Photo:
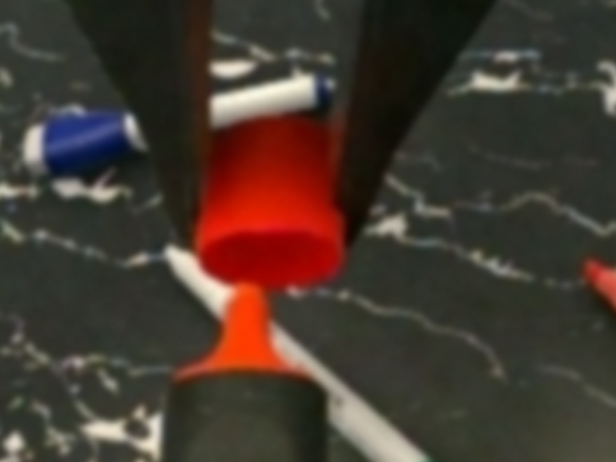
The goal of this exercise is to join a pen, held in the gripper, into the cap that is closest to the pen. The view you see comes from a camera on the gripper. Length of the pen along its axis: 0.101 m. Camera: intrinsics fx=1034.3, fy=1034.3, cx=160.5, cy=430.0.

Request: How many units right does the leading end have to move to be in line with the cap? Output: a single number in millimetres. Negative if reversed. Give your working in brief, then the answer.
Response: Leading end at (248, 283), cap at (269, 260)
Gap along the axis ≈ 5.7 mm
Pushed straight in, it lands at (249, 260)
Its miss has a component of 19.7 px left
Scale that way ≈ 5.44 px/mm
Offset = 19.7 / 5.44 = 3.6 mm
Final answer: 3.6
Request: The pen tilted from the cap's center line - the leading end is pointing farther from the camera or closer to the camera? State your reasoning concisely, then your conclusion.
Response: If it were straight, the pen would be seen about 48° from end-on
It's seen about 45° from end-on
Its rear end leans 48 - 45 = 3° closer to the camera, so its leading end points farther from the camera
Final answer: Farther
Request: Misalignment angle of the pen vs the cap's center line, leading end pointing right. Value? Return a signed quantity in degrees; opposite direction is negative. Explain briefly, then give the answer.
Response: Leading end at (248, 283)
30 mm back along its center line: (244, 413)
If it were straight, that would be at (242, 419)
The difference has a component of 1.3 px right
At about 6.08 px/mm, that's 1.3 / 6.08 = 0.2 mm
Its rear end leans asin(0.2 / 30) = 0° that way
Final answer: 0
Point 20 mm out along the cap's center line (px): (266, 345)
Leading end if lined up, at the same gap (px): (268, 283)
